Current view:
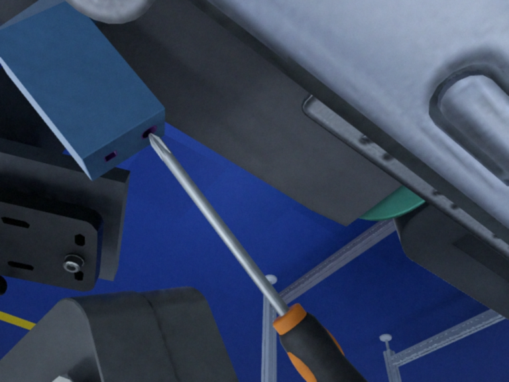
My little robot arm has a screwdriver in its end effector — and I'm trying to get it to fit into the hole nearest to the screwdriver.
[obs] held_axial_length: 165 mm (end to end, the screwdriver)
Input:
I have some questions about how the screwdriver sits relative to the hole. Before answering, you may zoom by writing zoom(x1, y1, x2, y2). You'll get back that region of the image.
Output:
zoom(120, 100, 220, 200)
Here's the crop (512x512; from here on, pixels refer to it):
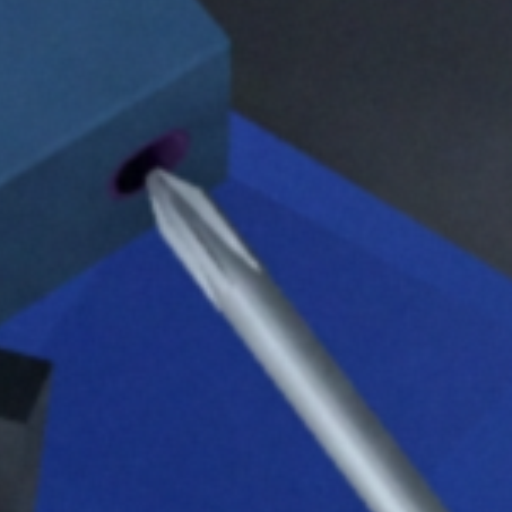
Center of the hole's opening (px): [149, 165]
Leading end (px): [155, 173]
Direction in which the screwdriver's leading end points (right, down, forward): [-0.61, -0.78, 0.15]

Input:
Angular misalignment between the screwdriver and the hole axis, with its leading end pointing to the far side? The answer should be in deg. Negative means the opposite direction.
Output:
2

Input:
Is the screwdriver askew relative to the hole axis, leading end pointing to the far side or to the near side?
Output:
Far side
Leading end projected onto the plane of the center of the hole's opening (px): [146, 162]

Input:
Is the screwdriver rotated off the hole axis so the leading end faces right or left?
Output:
Right
